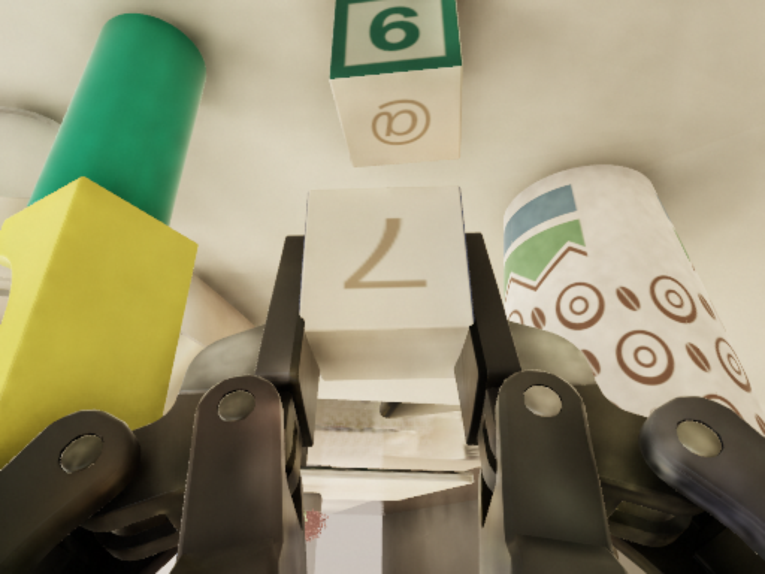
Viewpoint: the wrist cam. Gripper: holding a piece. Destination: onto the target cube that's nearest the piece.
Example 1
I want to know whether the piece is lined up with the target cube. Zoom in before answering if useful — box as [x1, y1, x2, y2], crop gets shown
[150, 50, 610, 510]
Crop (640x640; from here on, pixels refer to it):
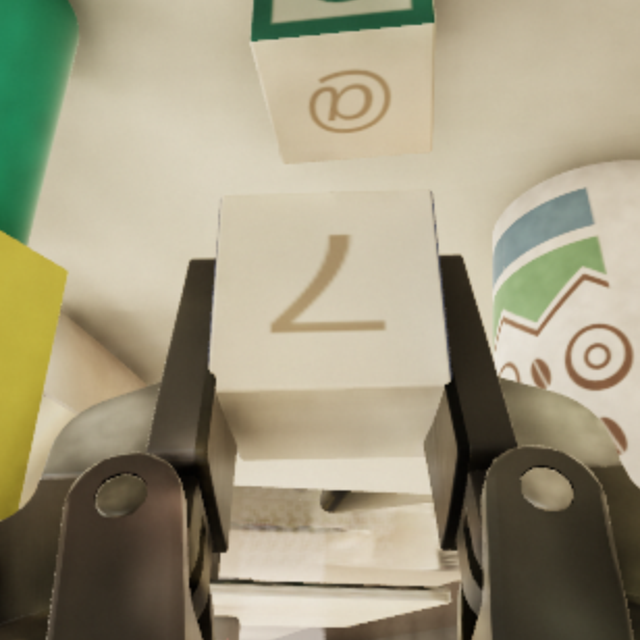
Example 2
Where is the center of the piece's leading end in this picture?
[328, 250]
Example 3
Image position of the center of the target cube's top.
[349, 103]
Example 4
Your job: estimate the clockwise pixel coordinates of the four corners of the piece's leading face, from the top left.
[219, 193], [433, 186], [414, 294], [247, 299]
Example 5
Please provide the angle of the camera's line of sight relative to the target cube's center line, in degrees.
44 degrees
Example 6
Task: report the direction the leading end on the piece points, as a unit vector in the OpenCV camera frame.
[-0.01, -0.89, 0.46]
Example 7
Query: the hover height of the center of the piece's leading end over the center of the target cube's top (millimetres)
30 mm
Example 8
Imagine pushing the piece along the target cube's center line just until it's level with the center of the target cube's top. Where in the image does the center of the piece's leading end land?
[328, 110]
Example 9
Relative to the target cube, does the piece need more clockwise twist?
No.
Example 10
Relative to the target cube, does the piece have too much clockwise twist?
Yes.
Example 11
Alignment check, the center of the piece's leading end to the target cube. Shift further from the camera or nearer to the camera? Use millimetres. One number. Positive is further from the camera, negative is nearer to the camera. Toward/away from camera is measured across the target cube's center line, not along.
-2
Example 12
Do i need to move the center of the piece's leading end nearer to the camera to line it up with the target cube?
yes
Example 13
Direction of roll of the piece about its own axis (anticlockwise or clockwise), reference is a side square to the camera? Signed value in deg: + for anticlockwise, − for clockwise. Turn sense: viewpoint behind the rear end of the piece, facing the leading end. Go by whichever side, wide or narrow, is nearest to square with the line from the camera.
1
